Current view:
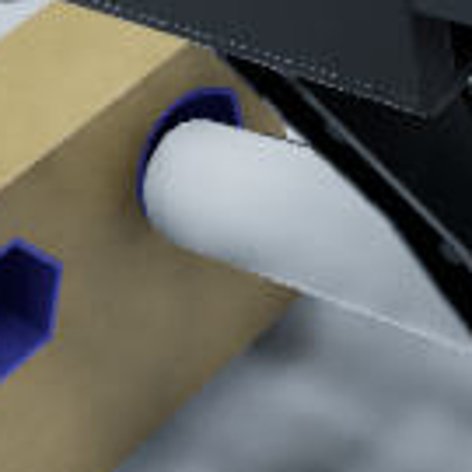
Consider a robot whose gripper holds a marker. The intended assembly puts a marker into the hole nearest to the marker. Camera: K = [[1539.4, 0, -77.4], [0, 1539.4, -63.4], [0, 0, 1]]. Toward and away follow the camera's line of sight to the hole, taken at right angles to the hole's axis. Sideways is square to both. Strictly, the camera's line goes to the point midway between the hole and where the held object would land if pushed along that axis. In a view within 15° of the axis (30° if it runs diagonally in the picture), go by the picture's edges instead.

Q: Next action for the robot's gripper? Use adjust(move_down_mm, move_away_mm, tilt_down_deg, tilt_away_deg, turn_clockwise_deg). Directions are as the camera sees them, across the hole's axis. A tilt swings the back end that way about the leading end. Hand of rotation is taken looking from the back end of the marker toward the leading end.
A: adjust(-3.3, 3.2, 7, 3, 0)
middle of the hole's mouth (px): (193, 157)
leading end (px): (182, 178)
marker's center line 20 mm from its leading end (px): (301, 216)
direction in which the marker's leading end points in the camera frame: [-0.60, -0.11, 0.79]
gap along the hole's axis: 2 mm
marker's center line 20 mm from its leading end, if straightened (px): (298, 236)
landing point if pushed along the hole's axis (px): (169, 172)
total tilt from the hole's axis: 7°
